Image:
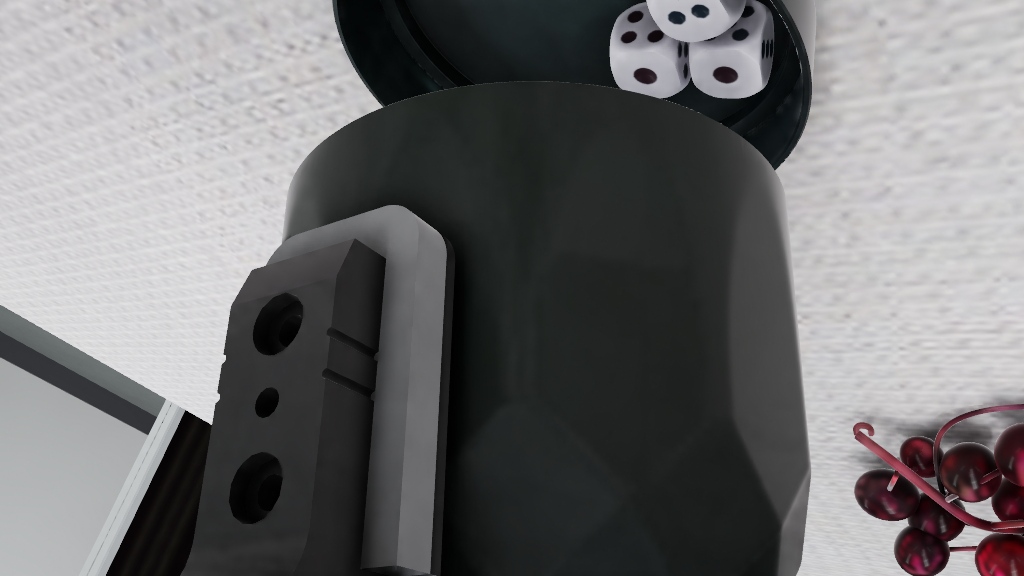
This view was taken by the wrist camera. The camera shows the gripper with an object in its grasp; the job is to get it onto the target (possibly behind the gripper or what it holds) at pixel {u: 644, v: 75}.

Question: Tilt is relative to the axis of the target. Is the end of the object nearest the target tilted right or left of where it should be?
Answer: left

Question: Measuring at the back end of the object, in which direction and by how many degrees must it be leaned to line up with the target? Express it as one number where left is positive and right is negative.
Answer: +15.8°

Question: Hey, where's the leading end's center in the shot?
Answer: (534, 235)

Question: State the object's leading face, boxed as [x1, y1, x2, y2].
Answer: [287, 80, 786, 332]

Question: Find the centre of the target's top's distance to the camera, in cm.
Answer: 16.4 cm

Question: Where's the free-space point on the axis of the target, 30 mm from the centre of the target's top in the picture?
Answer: (599, 223)

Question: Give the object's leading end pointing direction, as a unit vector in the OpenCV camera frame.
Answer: [0.02, -0.90, 0.44]

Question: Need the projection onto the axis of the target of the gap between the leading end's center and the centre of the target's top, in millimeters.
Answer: 35 mm

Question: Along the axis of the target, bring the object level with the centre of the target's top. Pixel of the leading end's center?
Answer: (593, 62)
